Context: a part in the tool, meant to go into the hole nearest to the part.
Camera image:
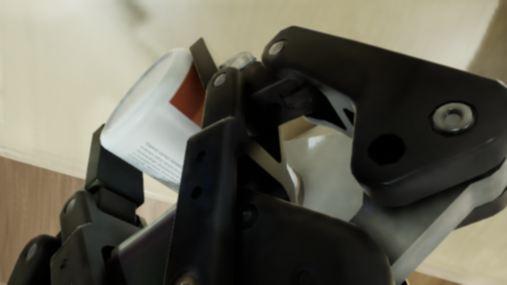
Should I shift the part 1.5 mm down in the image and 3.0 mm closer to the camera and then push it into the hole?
Not yet. That move goes the wrong way. Swing the part's tail end 13.4° down in the image and 2.9° farther from the camera, pivoting on its leading end. Shift the part 1.5 mm down in the image and 3.0 mm farther from the camera. Then slide it straight in.
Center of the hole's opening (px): (277, 200)
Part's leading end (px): (272, 196)
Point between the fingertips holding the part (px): (162, 97)
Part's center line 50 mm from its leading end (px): (205, 144)
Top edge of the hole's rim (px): (289, 166)
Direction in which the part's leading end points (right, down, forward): [0.64, 0.57, 0.51]
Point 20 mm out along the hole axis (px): (249, 190)
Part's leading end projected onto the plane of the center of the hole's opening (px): (281, 199)
